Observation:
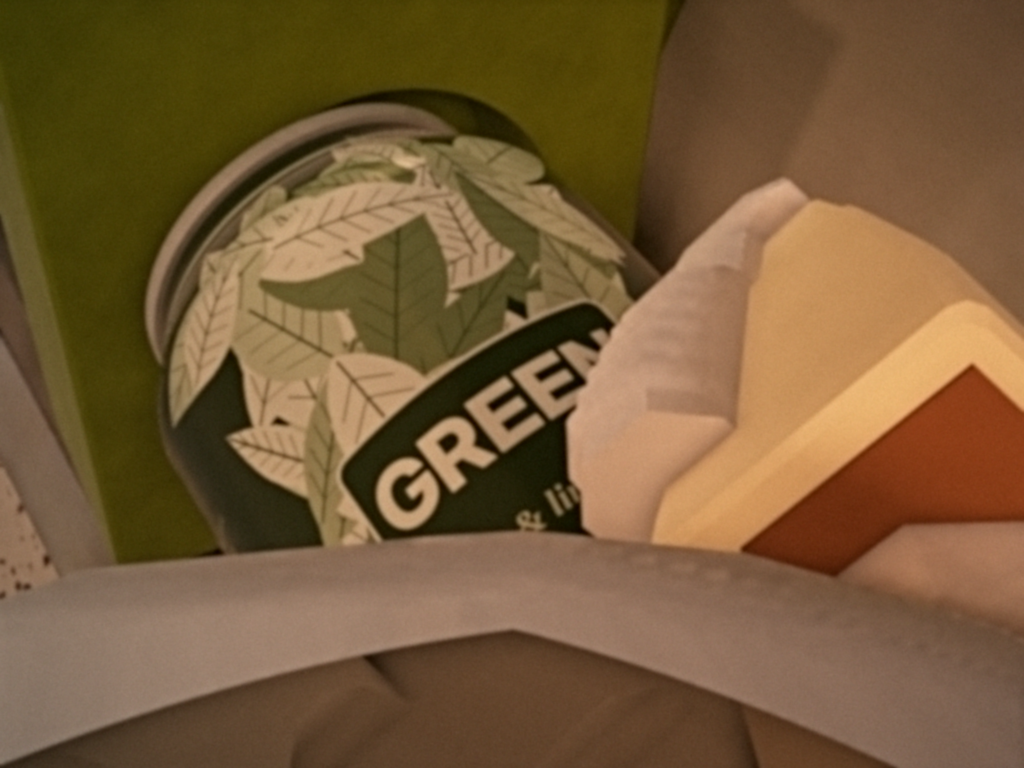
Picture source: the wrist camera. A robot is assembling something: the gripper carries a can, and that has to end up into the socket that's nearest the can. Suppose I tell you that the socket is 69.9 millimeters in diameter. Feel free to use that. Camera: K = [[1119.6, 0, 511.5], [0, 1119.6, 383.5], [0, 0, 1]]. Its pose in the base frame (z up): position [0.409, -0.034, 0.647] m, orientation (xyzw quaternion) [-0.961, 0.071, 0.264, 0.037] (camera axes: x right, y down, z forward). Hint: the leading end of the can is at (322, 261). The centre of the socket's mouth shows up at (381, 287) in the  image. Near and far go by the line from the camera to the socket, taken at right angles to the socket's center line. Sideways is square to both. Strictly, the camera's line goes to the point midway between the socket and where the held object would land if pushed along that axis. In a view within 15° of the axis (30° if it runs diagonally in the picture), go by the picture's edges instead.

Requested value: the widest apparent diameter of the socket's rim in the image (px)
422 px
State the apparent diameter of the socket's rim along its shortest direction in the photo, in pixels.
320 px
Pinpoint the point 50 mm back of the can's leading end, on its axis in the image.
(517, 509)
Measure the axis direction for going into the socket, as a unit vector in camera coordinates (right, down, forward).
[-0.50, -0.57, 0.64]
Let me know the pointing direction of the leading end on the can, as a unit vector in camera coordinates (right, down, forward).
[-0.57, -0.68, 0.47]
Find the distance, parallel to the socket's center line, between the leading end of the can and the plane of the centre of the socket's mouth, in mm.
10 mm
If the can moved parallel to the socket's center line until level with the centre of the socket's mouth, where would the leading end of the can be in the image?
(295, 227)
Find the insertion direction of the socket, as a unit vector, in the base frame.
[-0.66, 0.70, -0.27]
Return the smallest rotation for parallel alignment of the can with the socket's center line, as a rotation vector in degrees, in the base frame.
[-9, -6, 5]
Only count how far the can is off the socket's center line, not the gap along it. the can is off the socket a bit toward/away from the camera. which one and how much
toward, 20 mm
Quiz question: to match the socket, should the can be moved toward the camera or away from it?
Away from it
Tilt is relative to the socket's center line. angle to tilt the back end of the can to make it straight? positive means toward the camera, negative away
+12.3°
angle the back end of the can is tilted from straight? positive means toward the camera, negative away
-12.3°
